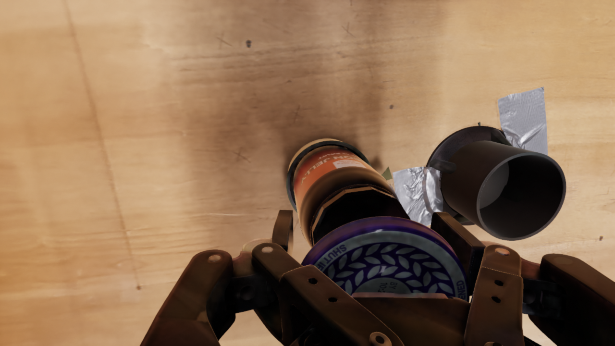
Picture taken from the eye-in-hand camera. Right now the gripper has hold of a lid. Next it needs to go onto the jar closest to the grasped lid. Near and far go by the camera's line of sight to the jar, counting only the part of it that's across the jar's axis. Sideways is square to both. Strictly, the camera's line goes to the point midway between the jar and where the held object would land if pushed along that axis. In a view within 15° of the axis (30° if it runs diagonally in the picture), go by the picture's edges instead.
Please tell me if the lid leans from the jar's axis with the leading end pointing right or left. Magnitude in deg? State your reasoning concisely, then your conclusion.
Leading end at (377, 292)
10 mm back along its center line: (383, 310)
If it were straight, that would be at (386, 309)
The difference has a component of 2.7 px left
At about 2.71 px/mm, that's 2.7 / 2.71 = 1.0 mm
Its rear end leans asin(1.0 / 10) = 6° that way, so its leading end points right
Answer: Right, 6°
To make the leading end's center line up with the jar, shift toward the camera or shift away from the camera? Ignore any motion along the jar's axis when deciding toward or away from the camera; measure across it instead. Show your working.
Leading end at (377, 292), jar at (363, 238)
Gap along the axis ≈ 59.8 mm
Pushed straight on, it lands at (346, 230)
Its miss has a component of 15.2 px toward the camera
Scale that way ≈ 1.53 px/mm
Offset = 15.2 / 1.53 = 9.9 mm
Answer: Away
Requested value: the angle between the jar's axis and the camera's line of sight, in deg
30°
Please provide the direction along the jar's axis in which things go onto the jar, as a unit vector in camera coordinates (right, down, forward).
[-0.09, -0.24, 0.97]
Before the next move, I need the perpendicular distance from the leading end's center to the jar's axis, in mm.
11.9 mm
